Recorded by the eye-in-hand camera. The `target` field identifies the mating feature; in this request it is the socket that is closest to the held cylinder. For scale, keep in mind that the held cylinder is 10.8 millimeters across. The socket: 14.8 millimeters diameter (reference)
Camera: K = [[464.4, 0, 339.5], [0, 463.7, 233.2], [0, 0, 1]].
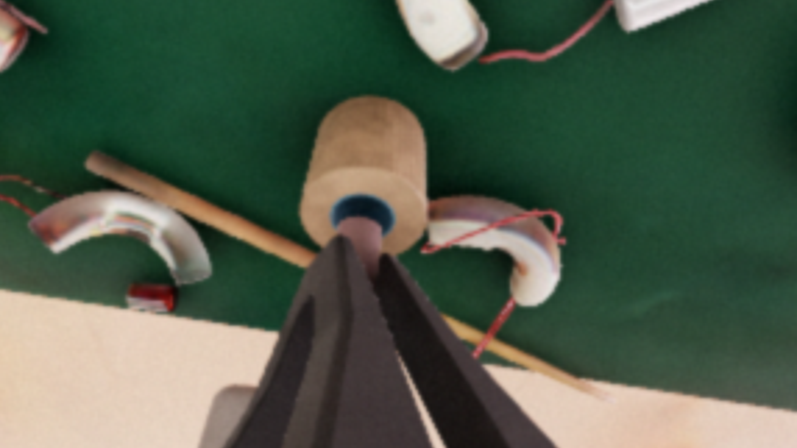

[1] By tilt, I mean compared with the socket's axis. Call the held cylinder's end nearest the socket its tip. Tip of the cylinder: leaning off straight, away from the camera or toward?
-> Toward
